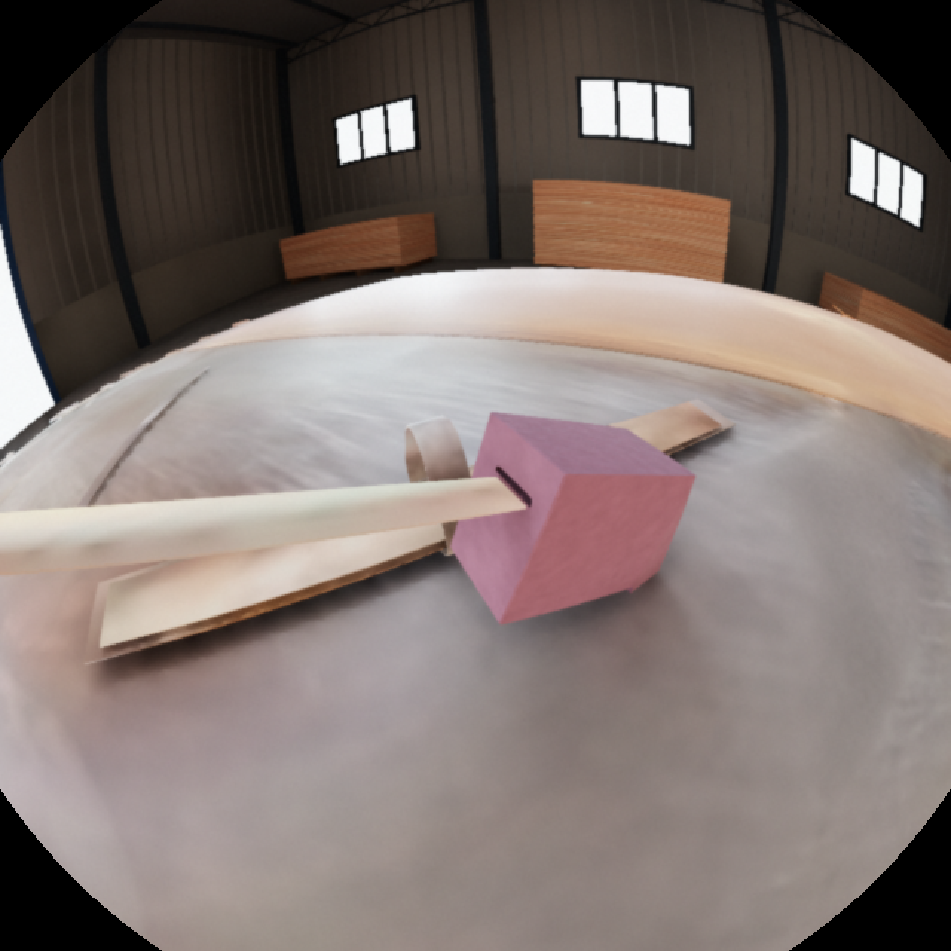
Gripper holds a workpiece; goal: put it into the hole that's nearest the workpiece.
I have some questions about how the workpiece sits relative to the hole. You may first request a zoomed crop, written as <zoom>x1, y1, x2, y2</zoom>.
<zoom>300, 380, 550, 630</zoom>
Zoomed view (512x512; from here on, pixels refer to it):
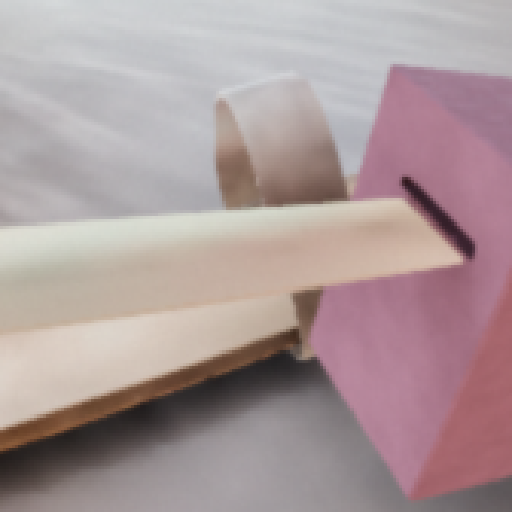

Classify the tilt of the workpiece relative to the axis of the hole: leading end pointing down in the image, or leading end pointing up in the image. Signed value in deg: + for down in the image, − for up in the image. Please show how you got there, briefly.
Leading end at [431, 228]
30 mm back along its center line: [142, 261]
If it were straight, that would be at [144, 234]
The difference has a component of 27.5 px down in the image
At about 11.6 px/mm, that's 27.5 / 11.6 = 2.4 mm
Its rear end leans asin(2.4 / 30) = 5° that way, so its leading end points up in the image
Answer: -5

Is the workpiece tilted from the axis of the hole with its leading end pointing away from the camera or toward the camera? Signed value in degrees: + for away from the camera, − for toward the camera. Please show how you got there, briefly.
Leading end at [431, 228]
30 mm back along its center line: [142, 261]
If it were straight, that would be at [144, 234]
The difference has a component of 4.2 px away from the camera
At about 3.08 px/mm, that's 4.2 / 3.08 = 1.4 mm
Its rear end leans asin(1.4 / 30) = 3° that way, so its leading end points toward the camera
Answer: -3
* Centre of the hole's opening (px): [437, 212]
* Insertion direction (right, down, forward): [0.86, 0.00, 0.51]
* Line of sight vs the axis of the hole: 54 degrees
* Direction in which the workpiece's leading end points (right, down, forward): [0.88, -0.08, 0.47]
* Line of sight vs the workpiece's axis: 57 degrees

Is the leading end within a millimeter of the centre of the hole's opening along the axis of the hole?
Yes
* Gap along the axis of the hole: 0.5 mm
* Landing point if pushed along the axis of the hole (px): [435, 228]
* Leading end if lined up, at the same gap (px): [433, 212]
